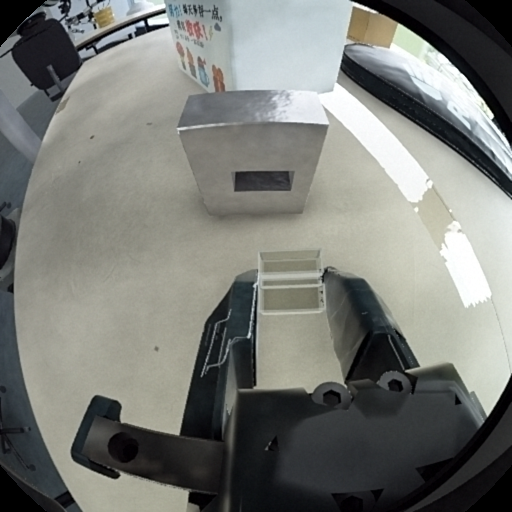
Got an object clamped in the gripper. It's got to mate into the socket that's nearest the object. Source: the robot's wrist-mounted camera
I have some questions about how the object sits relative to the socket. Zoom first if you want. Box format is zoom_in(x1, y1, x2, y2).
zoom_in(150, 130, 380, 360)
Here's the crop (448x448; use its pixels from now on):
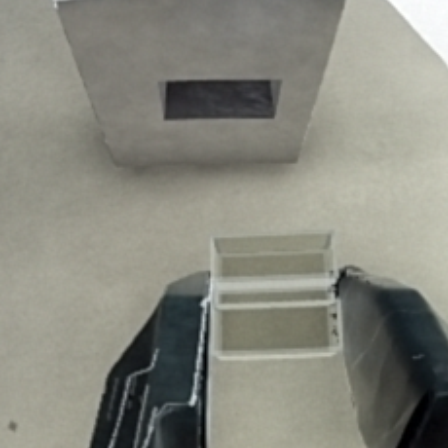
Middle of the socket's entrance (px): (219, 100)
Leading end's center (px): (272, 242)
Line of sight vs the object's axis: 71 deg
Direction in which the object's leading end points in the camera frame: [0.00, -0.95, 0.32]
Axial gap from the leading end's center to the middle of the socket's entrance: 35.2 mm
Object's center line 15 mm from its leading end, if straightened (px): (276, 302)
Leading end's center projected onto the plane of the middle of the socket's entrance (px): (262, 124)
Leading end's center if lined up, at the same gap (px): (224, 226)
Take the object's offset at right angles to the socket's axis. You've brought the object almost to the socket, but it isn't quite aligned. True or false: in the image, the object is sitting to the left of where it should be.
False
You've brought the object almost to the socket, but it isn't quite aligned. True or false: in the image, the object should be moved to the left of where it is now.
True
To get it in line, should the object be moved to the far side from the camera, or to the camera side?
To the camera side, 11.9 mm.
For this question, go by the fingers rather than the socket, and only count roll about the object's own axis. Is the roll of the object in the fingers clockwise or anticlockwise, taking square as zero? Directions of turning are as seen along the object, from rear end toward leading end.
Anticlockwise
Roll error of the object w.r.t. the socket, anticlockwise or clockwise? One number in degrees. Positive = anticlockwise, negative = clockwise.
7
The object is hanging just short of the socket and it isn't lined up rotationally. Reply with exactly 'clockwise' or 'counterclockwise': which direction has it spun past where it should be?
counterclockwise
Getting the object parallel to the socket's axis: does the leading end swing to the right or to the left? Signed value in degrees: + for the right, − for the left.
-1
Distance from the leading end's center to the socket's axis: 16.2 mm
